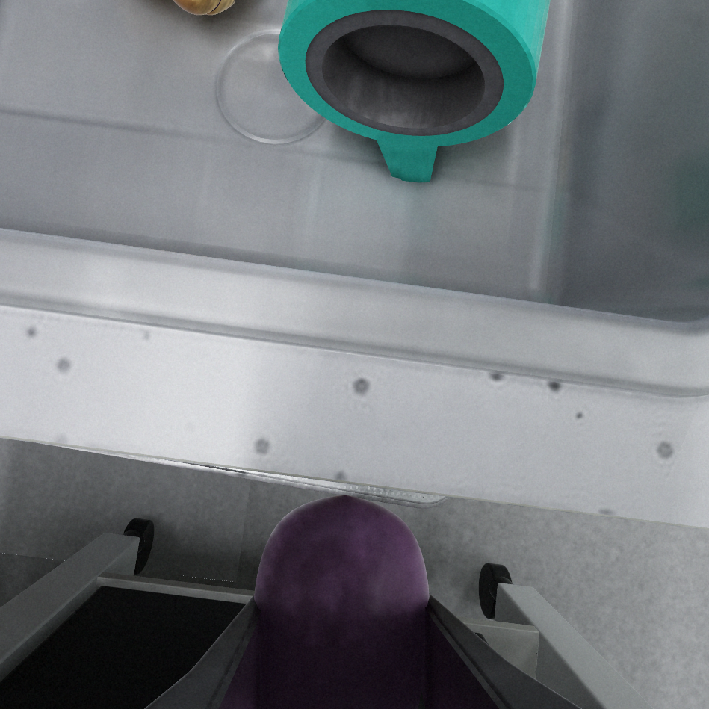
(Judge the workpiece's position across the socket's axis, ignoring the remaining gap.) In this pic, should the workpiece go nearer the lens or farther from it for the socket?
Nearer
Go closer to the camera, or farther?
Closer.
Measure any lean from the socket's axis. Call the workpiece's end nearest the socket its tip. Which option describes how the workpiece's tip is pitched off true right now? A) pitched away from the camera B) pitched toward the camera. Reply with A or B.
A
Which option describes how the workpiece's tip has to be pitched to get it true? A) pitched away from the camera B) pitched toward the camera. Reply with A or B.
B
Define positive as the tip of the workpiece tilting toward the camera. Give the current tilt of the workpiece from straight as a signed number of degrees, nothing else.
-2
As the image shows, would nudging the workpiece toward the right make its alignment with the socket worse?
Yes
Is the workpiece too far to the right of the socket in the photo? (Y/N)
Y
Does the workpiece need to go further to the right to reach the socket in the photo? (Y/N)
N
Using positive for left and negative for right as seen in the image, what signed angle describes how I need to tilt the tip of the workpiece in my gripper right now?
-9°
